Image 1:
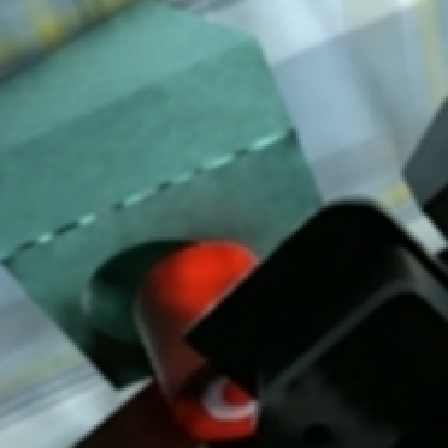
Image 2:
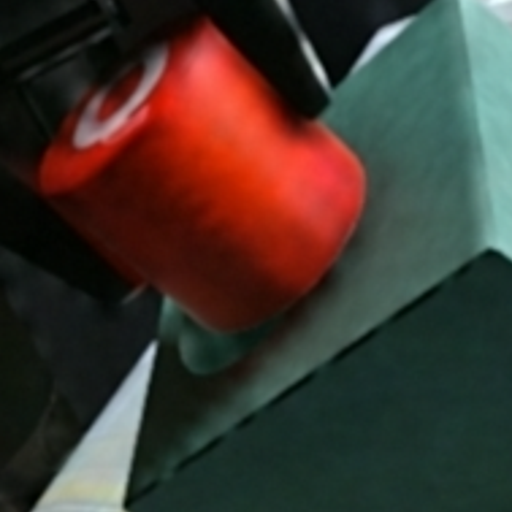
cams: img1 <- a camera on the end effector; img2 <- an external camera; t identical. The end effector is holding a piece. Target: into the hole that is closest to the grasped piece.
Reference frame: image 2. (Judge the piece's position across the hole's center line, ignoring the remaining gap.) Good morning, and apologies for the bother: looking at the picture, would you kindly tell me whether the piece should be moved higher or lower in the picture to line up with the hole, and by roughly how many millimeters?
Lower, by 4.7 mm
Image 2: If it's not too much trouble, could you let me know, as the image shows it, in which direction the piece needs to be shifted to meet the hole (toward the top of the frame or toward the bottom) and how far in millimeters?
Toward the bottom of the frame, 4.7 mm
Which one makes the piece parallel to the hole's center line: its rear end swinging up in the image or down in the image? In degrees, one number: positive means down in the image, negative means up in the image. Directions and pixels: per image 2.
6
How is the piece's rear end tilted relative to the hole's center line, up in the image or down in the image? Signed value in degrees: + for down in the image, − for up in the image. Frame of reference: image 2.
-6
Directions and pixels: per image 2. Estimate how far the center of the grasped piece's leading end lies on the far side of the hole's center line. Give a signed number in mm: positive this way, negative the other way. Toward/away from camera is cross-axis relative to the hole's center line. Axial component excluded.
-7.0
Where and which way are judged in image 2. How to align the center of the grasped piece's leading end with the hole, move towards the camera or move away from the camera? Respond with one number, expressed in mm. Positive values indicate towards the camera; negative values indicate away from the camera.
-7.0
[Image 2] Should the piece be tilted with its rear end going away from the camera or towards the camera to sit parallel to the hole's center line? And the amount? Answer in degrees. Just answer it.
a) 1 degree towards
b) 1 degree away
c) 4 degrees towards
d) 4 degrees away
d
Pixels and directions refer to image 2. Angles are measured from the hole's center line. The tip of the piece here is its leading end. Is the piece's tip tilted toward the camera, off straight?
No.
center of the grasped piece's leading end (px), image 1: (199,294)
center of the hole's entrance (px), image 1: (159,294)
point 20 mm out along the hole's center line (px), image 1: (175,365)
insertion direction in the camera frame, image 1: [-0.22, -0.78, 0.58]
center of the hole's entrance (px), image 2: (253,266)
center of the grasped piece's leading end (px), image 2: (277,240)
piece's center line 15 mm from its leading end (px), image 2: (198,168)
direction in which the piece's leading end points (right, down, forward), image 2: [0.70, 0.65, 0.31]
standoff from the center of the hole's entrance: 2.2 mm
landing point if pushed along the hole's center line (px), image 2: (290,249)
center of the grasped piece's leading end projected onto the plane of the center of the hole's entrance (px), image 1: (197,287)
